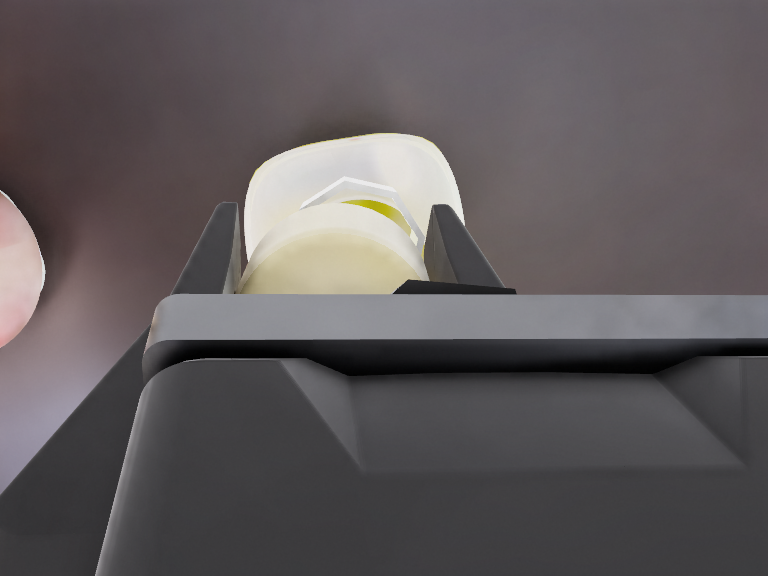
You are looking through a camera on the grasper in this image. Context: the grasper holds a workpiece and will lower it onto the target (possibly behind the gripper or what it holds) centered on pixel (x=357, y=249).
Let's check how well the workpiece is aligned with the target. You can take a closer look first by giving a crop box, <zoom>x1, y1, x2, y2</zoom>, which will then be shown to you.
<zoom>130, 120, 500, 490</zoom>
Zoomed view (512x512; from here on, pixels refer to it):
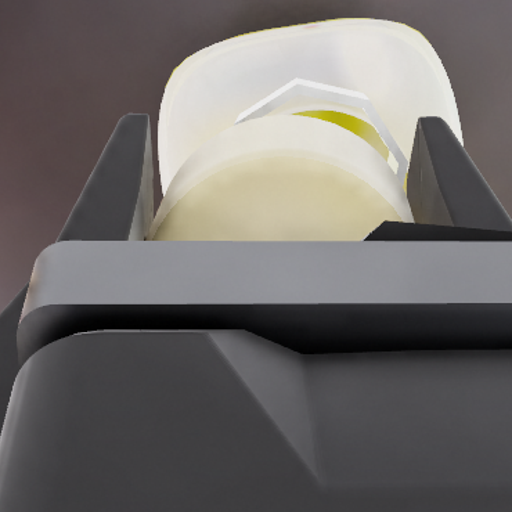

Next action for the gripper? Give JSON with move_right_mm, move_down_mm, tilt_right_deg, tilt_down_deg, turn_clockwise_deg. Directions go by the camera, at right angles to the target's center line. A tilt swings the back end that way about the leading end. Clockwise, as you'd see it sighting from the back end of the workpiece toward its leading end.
{"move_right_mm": 4.4, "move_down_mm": -5.1, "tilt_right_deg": 1, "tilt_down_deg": -6, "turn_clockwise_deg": 0}
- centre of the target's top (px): (314, 179)
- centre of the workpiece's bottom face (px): (285, 242)
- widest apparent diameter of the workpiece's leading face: 259 px
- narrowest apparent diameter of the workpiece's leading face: 247 px
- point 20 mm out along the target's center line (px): (317, 198)
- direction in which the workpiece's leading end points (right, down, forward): [-0.04, -0.28, 0.96]
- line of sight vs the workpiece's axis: 17°
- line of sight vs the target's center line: 8°
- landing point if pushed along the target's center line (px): (285, 213)
